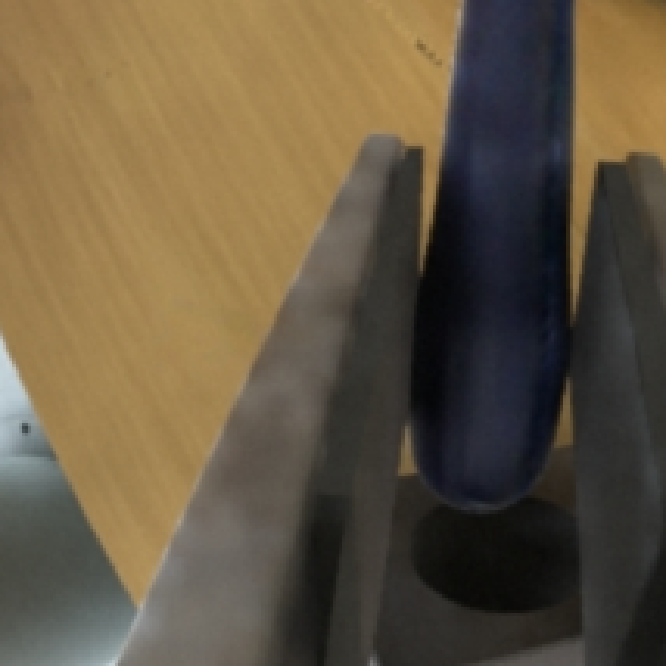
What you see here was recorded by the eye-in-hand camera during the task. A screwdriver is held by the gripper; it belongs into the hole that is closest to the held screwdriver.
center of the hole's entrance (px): (503, 548)
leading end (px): (476, 495)
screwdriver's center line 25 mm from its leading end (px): (490, 304)
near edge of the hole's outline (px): (500, 613)
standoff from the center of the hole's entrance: 2.9 mm
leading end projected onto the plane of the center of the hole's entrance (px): (475, 513)

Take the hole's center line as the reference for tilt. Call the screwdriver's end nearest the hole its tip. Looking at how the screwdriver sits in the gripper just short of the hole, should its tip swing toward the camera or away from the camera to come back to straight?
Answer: Its tip should swing 6° away from the camera.

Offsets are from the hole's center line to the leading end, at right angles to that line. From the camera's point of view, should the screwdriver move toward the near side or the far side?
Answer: Toward the near side.
